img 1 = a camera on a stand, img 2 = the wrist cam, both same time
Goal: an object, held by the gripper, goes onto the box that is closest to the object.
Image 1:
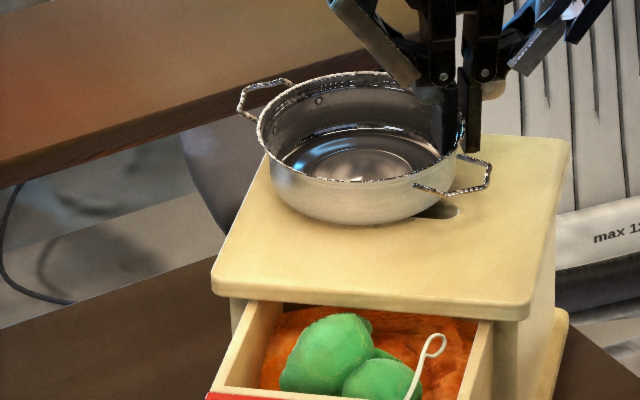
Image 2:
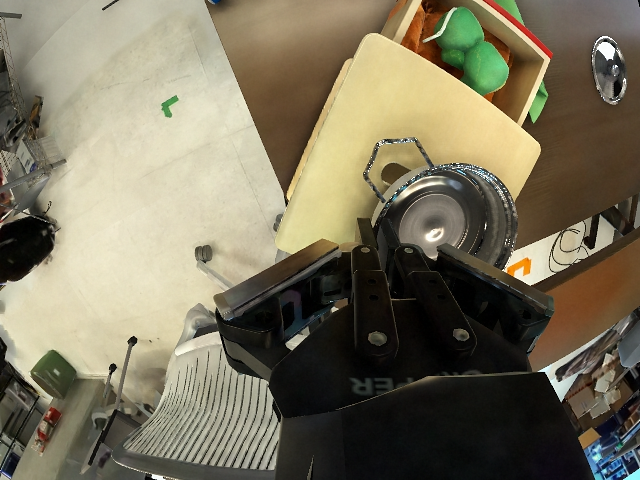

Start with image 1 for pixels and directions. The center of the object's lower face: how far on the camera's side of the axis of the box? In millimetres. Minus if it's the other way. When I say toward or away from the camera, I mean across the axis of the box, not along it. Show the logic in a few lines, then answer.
Image 1: leading end at x=363, y=177, box at x=396, y=205
Image 2: leading end at x=432, y=228, box at x=421, y=191
Let g be the gap along the axis, d the offset away from image 1's camera, and s the offset to the right in image 1
s ≈ -15.7 mm
In image 1 it looks 13.6 mm out along the axis: 0.86 g + 0.51 d = 13.6
In image 2 it looks 12.6 mm across the axis (down is positive): 0.89 d + 0.45 s = 12.6
Solving: g = 2.7 mm, d = 22.1 mm
=> -22.1

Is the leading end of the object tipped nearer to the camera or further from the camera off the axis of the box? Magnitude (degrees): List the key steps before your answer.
If it were straight, the object would be seen about 60° from end-on
It's seen about 57° from end-on
Its rear end leans 60 - 57 = 3° nearer to the camera, so its leading end points further from the camera
=> further, 3°
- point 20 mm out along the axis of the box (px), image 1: x=395, y=168
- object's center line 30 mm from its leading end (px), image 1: x=361, y=125
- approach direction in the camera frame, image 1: [0.04, 0.86, 0.51]
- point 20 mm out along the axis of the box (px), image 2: x=432, y=202
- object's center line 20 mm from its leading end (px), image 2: x=444, y=240
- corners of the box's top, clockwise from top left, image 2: x=368, y=28, x=544, y=147, x=443, y=307, x=271, y=247
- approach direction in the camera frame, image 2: [-0.01, -0.46, 0.89]
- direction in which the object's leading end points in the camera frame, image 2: [-0.02, -0.42, 0.91]
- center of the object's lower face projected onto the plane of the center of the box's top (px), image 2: x=431, y=226
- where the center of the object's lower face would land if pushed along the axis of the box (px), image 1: x=363, y=182

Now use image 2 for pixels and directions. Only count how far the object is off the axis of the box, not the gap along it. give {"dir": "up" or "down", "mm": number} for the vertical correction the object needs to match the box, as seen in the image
{"dir": "up", "mm": 24.7}

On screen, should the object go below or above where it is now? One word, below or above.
above

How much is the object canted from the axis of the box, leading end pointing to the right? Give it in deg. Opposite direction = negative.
-1
